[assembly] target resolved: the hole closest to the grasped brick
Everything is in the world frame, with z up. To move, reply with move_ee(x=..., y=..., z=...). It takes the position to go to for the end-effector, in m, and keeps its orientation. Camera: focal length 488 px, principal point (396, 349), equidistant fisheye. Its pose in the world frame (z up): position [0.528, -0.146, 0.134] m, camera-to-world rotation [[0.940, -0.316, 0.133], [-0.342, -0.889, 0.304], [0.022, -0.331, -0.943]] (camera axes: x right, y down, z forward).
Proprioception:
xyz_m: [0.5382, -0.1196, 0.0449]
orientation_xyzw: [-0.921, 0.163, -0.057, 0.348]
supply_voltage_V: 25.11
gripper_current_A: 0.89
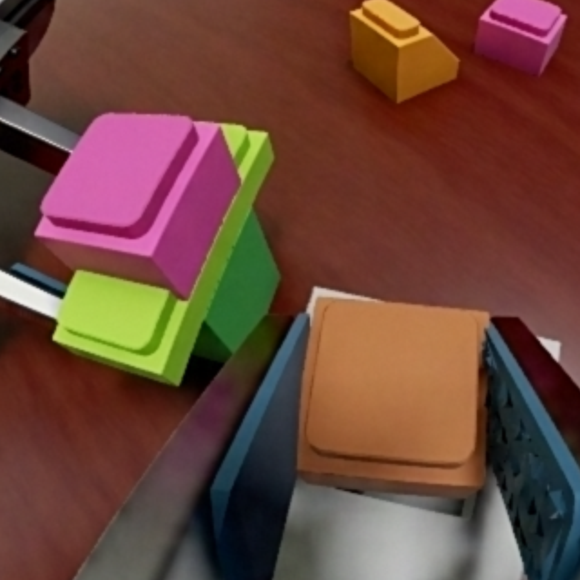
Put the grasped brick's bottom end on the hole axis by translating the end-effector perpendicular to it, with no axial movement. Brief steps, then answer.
Now at [0.5382, -0.1196, 0.0449]
Move by [0.0027, -0.0013, 0.0000]
x: 0.5382 + 0.0027 = 0.5409
y: -0.1196 - 0.0013 = -0.1209
z: 0.0449 + 0.0000 = 0.0449
Answer: move_ee(x=0.5409, y=-0.1209, z=0.0449)
